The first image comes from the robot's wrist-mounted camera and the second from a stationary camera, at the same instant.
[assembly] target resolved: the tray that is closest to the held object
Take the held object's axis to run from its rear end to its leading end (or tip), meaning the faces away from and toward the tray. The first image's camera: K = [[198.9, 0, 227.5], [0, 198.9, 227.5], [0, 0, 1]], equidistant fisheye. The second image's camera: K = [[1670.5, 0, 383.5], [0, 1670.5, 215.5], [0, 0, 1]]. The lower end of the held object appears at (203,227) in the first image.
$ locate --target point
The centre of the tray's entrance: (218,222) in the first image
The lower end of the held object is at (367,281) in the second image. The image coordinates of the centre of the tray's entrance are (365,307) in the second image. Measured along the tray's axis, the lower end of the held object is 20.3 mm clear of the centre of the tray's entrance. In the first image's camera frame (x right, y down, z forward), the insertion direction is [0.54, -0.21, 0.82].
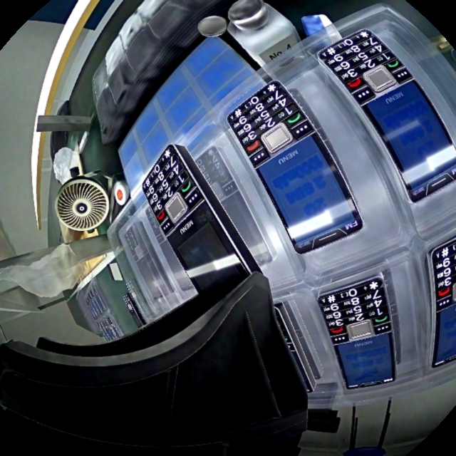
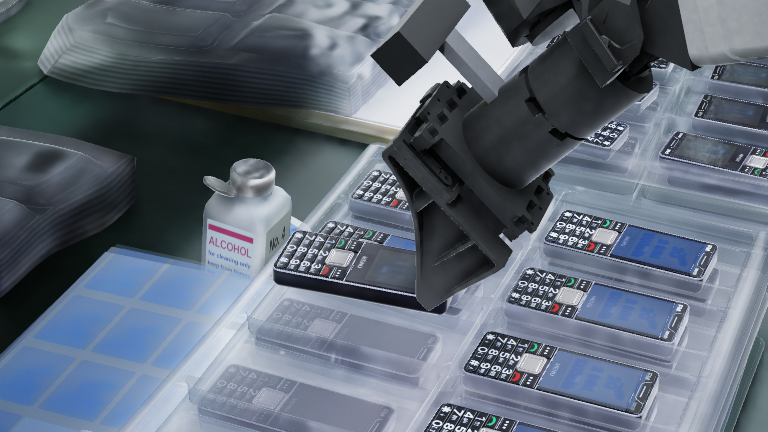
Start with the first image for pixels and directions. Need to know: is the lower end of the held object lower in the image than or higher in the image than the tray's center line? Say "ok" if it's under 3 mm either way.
ok
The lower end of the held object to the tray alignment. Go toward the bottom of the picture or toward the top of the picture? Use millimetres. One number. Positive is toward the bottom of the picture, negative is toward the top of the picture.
-0.3
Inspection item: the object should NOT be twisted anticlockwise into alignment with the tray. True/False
True
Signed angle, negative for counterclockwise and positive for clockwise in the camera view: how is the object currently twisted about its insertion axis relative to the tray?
-6°
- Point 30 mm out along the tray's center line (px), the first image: (193,230)
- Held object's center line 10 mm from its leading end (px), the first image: (193,230)
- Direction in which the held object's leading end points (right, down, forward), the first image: [0.54, -0.22, 0.81]
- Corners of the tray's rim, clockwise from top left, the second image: (292,253), (488,300), (446,367), (240,314)
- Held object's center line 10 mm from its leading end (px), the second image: (367,268)
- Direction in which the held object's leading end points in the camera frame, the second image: [-0.04, 0.85, 0.52]
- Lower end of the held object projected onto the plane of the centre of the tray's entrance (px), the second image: (366,307)
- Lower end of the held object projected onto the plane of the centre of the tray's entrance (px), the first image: (219,222)
